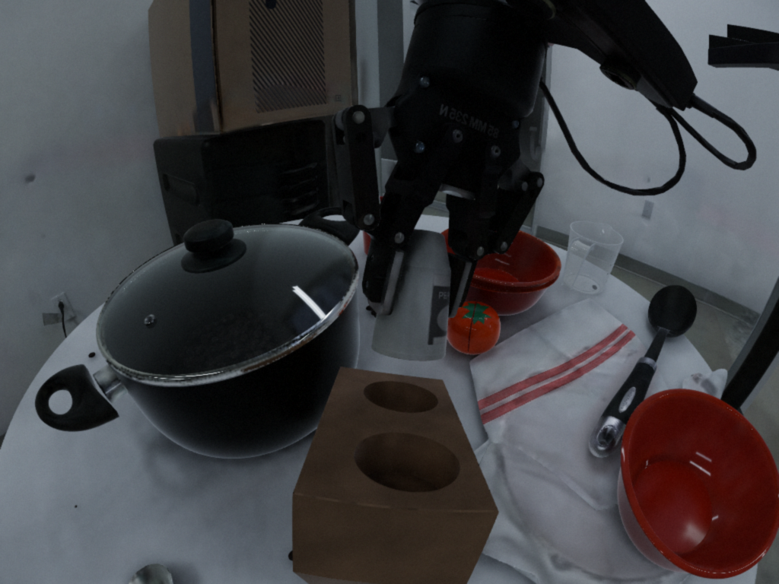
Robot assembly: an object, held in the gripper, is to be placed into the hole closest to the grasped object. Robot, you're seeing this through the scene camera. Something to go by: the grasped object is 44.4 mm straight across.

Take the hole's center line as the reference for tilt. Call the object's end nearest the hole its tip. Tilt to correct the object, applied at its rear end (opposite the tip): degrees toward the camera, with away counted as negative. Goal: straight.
3°
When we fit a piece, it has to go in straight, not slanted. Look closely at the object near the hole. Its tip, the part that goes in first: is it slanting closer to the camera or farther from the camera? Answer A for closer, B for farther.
A
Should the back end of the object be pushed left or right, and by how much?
Right, 2°
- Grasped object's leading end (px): [408, 350]
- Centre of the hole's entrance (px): [400, 395]
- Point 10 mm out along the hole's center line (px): [403, 380]
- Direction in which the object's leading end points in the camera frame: [-0.10, 0.99, 0.07]
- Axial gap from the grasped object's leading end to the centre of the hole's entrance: 29 mm
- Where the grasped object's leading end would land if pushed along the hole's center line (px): [400, 395]
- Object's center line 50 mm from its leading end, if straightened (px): [421, 267]
